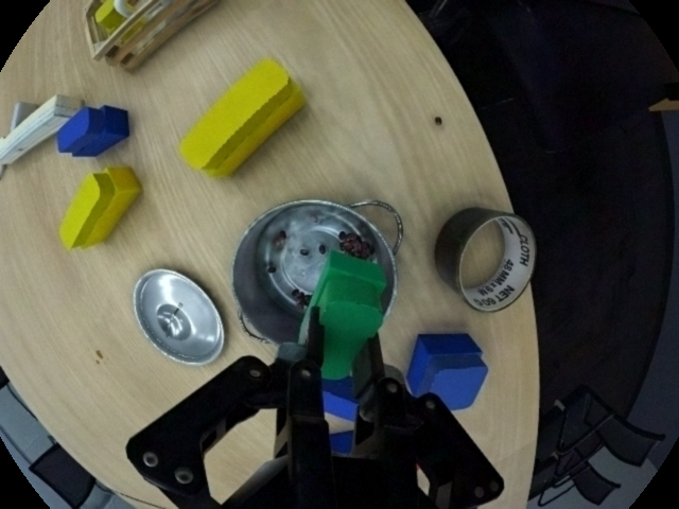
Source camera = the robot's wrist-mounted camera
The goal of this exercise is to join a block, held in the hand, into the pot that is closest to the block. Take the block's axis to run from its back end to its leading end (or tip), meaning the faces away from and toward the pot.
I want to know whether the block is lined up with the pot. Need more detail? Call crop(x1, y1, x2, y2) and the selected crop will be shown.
crop(120, 50, 510, 440)
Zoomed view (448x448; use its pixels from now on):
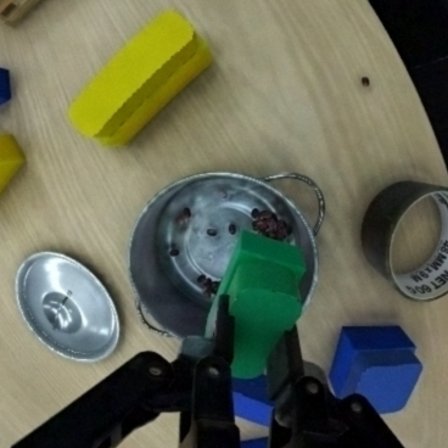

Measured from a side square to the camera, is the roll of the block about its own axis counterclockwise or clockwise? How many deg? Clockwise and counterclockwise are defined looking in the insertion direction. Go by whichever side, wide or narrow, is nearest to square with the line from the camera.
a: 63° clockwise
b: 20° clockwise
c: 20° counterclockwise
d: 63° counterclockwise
b

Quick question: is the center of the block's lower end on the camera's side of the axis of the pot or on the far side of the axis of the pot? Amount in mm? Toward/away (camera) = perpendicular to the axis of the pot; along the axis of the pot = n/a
Camera's side, 2.4 mm

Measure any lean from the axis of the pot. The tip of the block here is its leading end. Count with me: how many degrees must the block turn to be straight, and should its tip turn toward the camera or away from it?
14 degrees, away from the camera.

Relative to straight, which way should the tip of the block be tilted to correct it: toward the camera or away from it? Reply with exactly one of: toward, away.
away

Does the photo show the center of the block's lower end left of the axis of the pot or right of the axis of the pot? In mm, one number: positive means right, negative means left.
+17.4

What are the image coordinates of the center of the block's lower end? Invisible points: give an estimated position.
(250, 286)

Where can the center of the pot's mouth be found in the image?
(220, 271)

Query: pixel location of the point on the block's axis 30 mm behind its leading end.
(250, 326)

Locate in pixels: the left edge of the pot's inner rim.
(130, 263)

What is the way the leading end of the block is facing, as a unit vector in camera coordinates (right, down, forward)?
[-0.01, -0.48, 0.87]

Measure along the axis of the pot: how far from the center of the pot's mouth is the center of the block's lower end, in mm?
23.4 mm

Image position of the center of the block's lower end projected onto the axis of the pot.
(217, 288)

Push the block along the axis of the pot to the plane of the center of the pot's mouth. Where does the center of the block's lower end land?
(249, 270)
